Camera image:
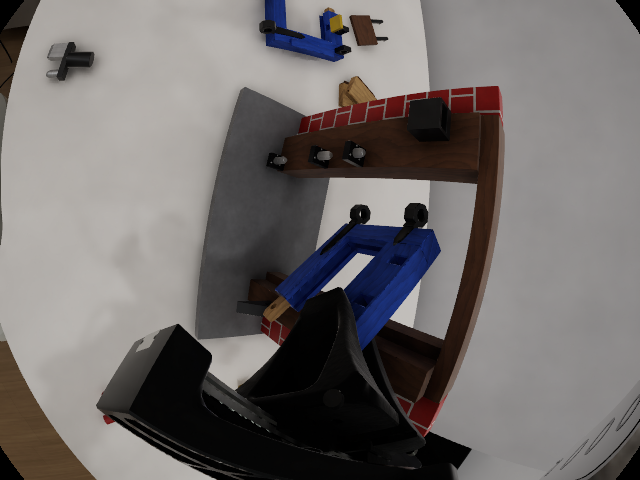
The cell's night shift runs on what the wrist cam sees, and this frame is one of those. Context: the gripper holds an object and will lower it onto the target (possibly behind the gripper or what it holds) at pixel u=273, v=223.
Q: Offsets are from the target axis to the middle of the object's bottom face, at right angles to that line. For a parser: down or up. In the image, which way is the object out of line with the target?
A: down

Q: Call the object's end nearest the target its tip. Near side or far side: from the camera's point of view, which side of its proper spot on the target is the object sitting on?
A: Far side

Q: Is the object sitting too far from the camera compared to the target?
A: Yes

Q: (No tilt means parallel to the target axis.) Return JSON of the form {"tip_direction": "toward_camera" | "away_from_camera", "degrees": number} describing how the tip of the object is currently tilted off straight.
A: {"tip_direction": "away_from_camera", "degrees": 14}
